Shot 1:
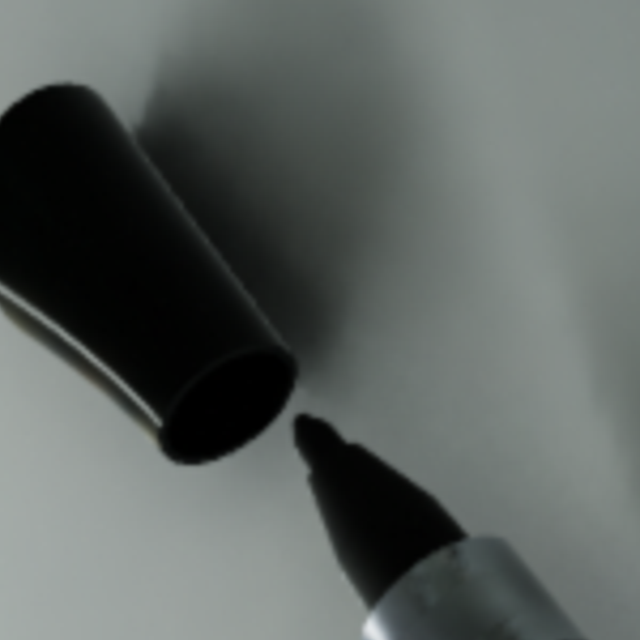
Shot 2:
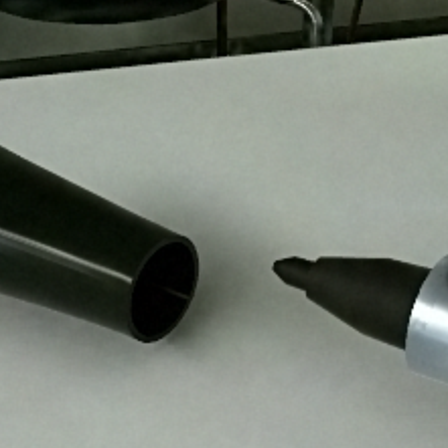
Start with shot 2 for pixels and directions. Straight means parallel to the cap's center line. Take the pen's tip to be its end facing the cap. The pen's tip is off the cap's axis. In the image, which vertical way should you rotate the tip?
Up
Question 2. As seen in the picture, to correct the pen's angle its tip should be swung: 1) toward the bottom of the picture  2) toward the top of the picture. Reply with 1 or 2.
2
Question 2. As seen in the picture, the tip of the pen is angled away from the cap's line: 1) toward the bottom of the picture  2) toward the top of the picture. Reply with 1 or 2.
1
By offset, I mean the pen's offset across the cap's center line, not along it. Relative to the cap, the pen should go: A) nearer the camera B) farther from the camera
A
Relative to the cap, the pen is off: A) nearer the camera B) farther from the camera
B
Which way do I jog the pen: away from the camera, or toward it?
toward
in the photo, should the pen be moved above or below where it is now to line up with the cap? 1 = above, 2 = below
2
